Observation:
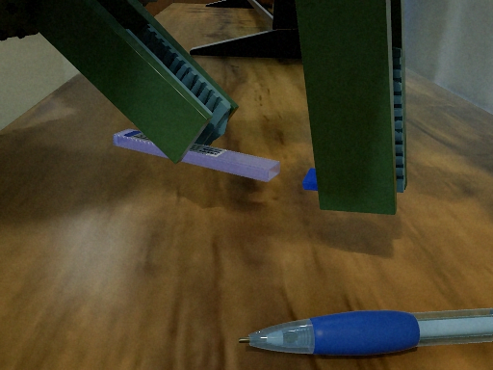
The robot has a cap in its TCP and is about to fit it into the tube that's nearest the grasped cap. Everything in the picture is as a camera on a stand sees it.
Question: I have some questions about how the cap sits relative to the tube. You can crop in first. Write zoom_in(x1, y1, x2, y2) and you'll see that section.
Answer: zoom_in(240, 120, 340, 220)
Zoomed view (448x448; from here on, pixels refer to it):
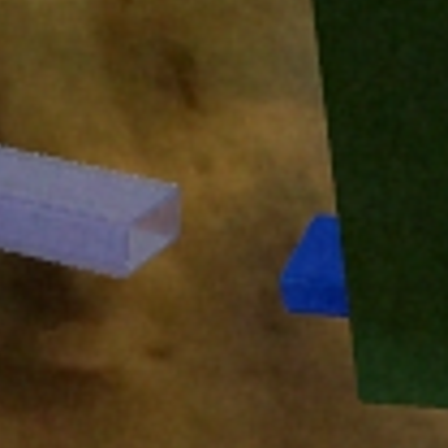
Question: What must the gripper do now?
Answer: Tilt the cap's tail end 9° toward the bottom of the picture, pivoting on its leading end. Roll it 15° clockwise, as seen from its tail end. Then slide it straight in.
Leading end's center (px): (299, 262)
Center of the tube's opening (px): (153, 231)
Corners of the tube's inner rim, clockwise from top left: (128, 227), (179, 192), (176, 235), (126, 272)
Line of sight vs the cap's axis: 70°
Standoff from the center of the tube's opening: 12 mm
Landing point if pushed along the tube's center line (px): (154, 229)
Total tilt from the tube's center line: 9°
